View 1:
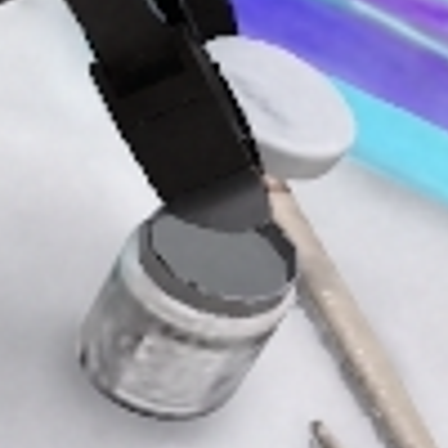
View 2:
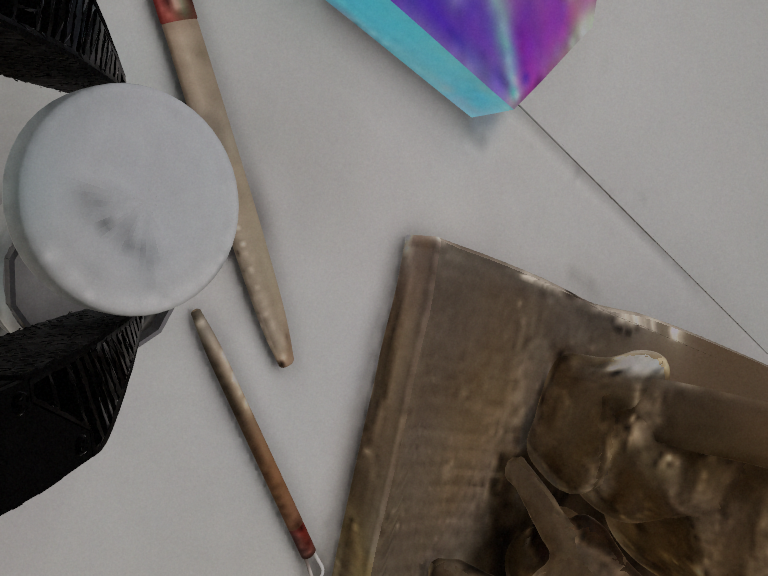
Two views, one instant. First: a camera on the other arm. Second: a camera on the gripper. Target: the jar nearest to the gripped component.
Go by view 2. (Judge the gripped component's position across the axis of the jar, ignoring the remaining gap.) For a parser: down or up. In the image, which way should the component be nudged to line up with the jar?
down
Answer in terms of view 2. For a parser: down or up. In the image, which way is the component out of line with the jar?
up
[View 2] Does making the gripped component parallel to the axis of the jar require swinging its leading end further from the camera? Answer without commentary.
yes
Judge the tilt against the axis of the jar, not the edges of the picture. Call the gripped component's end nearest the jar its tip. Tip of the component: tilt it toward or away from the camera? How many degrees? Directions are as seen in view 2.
Away, 8°
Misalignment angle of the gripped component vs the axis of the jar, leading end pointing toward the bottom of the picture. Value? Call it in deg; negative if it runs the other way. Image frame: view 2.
2
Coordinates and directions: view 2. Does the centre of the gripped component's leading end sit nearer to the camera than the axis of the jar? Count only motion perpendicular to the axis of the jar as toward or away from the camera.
yes
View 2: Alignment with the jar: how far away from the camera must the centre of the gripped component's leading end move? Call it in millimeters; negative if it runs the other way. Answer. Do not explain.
8.1
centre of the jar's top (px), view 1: [224, 246]
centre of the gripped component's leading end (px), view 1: [256, 118]
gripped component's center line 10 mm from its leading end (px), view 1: [275, 96]
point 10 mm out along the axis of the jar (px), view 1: [238, 223]
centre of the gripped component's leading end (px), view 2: [125, 202]
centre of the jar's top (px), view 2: [102, 279]
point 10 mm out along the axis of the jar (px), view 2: [112, 282]
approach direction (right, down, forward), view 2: [-0.65, -0.10, 0.75]
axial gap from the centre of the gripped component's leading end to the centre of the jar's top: 34.7 mm
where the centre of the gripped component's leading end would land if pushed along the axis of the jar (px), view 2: [86, 202]
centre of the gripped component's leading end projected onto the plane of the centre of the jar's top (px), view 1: [208, 197]
